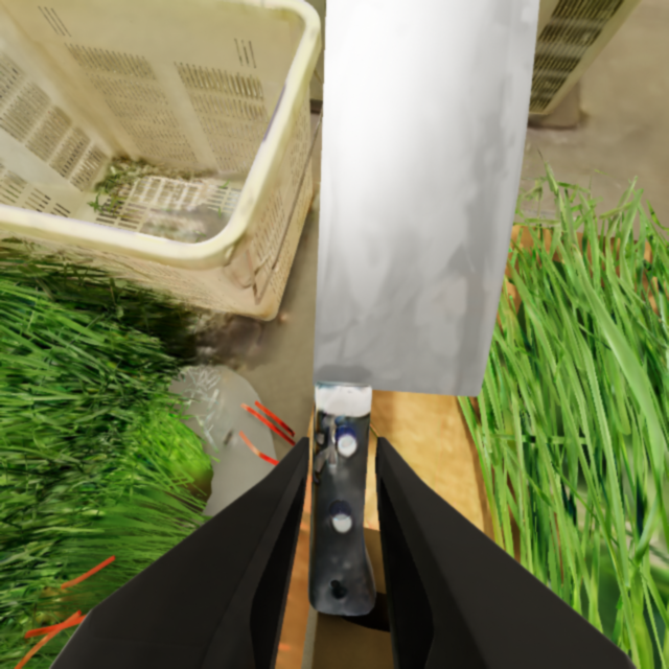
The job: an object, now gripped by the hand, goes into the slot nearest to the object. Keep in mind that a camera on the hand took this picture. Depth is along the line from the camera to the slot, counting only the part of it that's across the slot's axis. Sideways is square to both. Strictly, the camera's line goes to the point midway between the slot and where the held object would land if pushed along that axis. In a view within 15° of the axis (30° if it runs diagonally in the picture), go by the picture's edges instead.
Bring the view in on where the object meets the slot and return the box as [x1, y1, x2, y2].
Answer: [200, 309, 560, 669]
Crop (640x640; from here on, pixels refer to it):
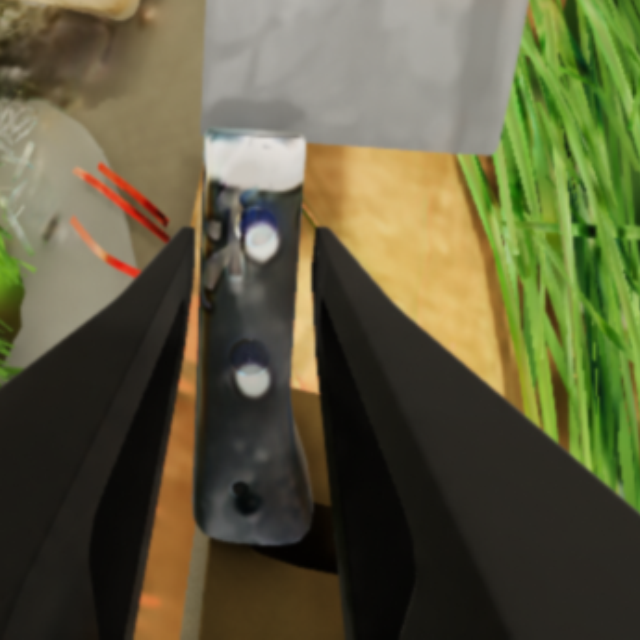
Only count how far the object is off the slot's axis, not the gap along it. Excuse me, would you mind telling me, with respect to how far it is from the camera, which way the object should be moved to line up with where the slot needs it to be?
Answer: Farther from the camera
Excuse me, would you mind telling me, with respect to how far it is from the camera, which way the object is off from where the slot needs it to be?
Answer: Too near the camera
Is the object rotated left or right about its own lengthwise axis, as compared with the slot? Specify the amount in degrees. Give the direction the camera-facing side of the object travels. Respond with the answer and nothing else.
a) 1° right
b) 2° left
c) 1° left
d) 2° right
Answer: d
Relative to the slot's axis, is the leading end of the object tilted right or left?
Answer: Right
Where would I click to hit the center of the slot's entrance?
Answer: [307, 532]
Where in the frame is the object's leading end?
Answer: [241, 525]
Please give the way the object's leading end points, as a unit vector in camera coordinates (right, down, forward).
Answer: [-0.14, 0.98, 0.13]
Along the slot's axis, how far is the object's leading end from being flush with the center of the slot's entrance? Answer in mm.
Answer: 1.4 mm
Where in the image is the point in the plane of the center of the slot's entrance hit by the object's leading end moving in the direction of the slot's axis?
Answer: [240, 530]
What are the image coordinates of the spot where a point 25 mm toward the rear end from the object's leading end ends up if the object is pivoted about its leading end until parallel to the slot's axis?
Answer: [261, 441]
